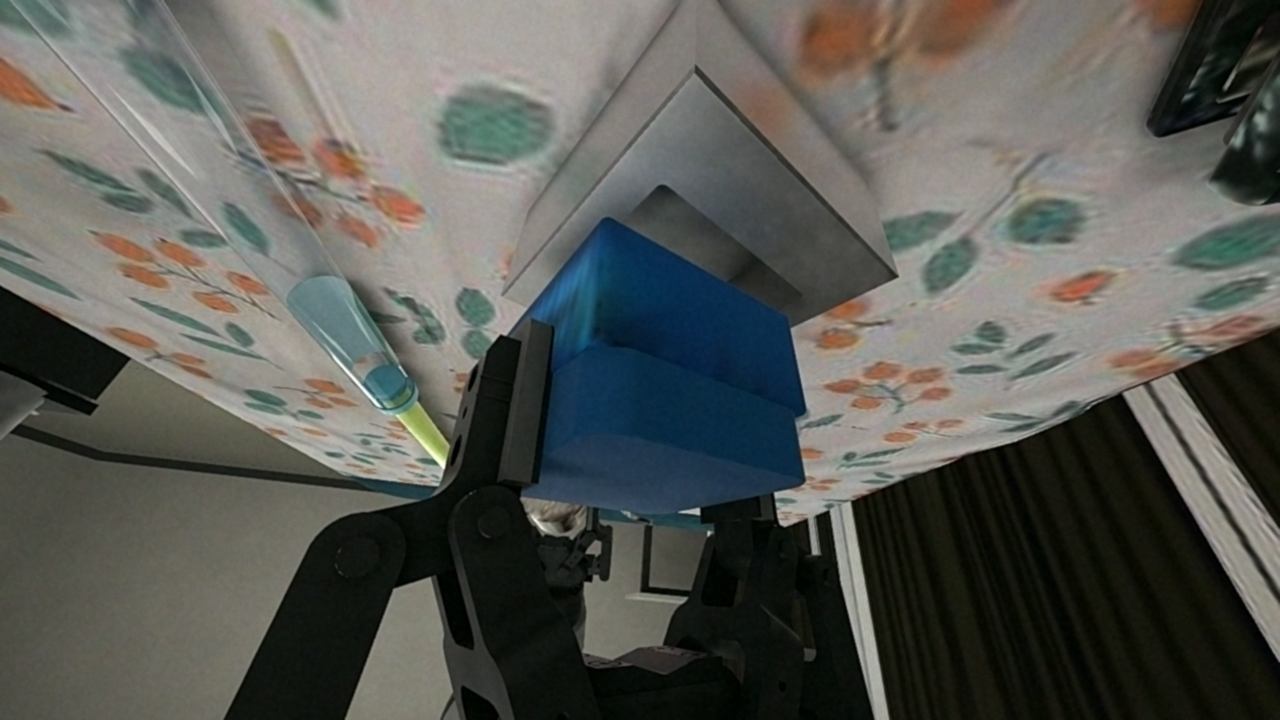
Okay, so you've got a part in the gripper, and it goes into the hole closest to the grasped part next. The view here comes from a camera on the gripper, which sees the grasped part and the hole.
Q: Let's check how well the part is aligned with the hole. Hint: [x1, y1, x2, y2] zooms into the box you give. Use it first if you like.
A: [340, 0, 1050, 710]
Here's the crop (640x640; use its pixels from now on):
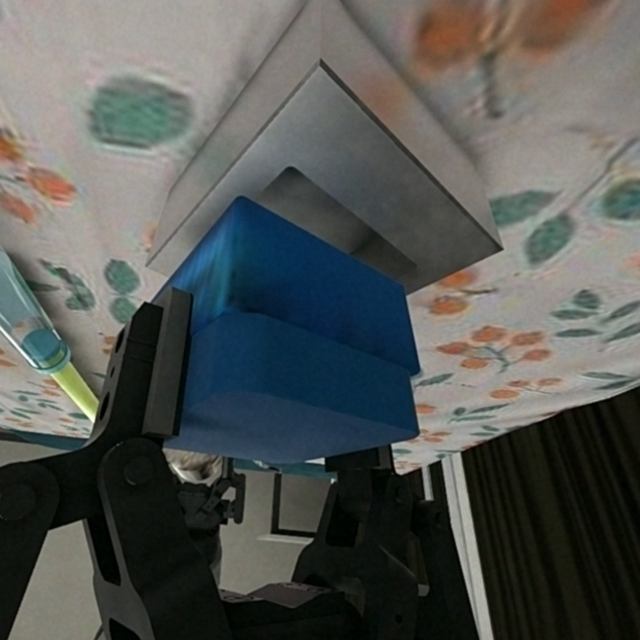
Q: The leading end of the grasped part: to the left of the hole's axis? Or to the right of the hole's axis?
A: left
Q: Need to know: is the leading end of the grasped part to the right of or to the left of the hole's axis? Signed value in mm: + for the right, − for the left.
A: -9.6
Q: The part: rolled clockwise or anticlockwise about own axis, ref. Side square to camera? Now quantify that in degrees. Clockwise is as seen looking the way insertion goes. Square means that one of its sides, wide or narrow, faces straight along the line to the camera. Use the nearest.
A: 35° clockwise
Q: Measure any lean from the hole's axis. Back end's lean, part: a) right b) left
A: a
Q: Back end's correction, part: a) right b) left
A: b
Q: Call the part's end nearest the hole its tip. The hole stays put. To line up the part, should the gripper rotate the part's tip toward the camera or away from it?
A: Rotate the tip 2° away from the camera.
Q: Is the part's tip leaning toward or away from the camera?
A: It's leaning toward the camera.
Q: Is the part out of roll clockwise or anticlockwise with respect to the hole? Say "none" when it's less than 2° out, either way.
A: anticlockwise
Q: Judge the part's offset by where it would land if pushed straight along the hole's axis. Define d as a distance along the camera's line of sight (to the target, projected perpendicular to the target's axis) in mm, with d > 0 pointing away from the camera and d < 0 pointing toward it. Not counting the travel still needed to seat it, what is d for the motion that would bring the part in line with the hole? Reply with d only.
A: 10.2
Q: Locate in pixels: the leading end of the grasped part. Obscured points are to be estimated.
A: (270, 293)
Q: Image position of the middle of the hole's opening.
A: (298, 267)
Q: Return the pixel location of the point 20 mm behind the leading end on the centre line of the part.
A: (269, 346)
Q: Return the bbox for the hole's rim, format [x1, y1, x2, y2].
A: [185, 163, 420, 328]
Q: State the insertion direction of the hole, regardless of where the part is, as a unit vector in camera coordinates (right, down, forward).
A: [0.08, -0.85, 0.52]
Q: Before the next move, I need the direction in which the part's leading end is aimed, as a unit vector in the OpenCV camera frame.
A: [0.01, -0.87, 0.49]
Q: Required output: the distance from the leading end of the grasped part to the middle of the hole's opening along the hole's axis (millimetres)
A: 21.3
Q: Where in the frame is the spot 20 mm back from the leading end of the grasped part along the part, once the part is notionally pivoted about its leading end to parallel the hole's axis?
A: (265, 345)
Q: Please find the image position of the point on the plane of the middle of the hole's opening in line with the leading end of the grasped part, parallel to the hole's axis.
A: (274, 247)
